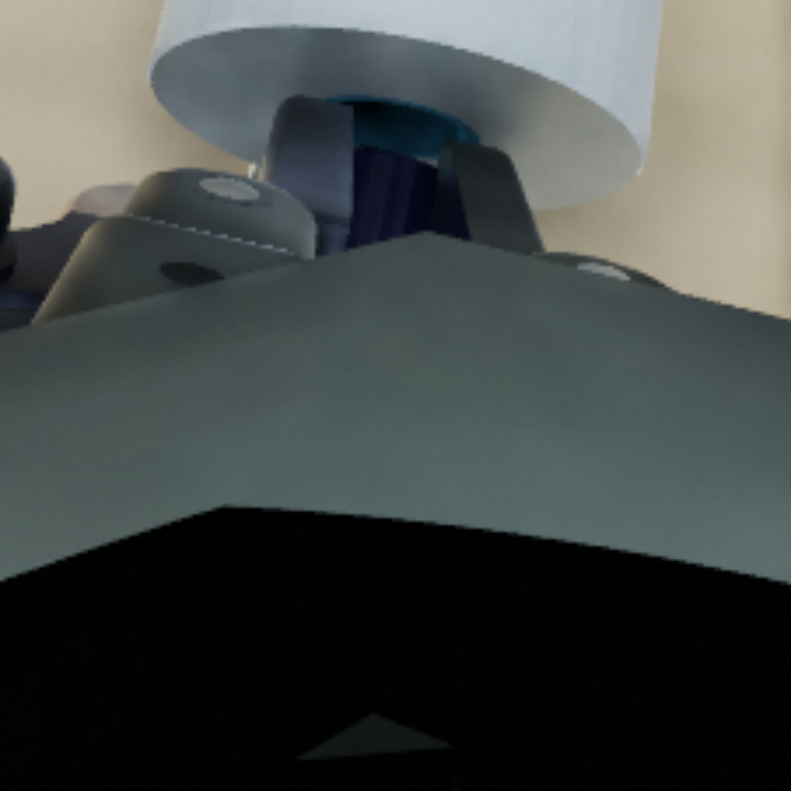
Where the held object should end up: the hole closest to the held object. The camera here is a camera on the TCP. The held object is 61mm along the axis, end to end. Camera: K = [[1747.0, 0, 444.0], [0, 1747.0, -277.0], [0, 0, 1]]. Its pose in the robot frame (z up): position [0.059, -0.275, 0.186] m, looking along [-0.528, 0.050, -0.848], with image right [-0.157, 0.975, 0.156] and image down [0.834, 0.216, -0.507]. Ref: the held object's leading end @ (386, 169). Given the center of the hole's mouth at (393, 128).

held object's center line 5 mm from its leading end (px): (376, 225)
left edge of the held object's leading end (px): (320, 157)
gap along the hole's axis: 2.8 mm
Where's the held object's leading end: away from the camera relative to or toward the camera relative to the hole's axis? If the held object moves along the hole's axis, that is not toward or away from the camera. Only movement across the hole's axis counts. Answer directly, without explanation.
away
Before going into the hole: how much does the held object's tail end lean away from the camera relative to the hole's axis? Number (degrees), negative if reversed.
2
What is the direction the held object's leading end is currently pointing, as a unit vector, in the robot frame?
[-1.00, 0.00, 0.03]
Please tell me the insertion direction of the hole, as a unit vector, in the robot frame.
[-1.00, 0.00, 0.00]
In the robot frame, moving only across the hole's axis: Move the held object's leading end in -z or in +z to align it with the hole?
+z
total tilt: 2 degrees
